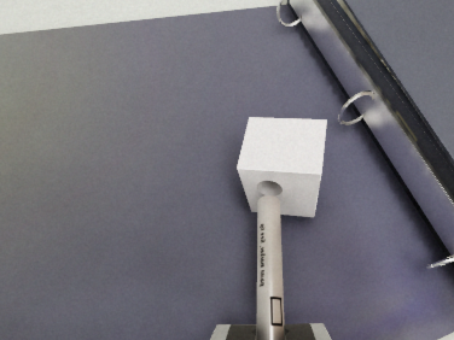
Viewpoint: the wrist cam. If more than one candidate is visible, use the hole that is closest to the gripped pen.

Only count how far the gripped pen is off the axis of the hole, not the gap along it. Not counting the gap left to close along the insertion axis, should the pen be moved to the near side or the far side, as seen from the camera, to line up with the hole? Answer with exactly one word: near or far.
near
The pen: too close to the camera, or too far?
Too far
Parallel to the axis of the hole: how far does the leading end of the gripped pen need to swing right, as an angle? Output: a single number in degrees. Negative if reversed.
9
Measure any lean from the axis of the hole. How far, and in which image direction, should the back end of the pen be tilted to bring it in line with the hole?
9° to the left
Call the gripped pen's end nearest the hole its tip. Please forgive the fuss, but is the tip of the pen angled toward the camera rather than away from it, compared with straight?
No
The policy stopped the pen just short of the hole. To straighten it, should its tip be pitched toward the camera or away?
Its tip should be pitched toward the camera.
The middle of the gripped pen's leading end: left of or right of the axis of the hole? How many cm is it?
right, 0.07 cm
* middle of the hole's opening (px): [269, 188]
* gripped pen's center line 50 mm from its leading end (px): [270, 303]
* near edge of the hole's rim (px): [270, 181]
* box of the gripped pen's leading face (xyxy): [257, 193, 279, 207]
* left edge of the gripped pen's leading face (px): [257, 200]
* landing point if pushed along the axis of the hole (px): [270, 191]
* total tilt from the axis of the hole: 11°
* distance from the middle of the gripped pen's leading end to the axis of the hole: 0.22 cm
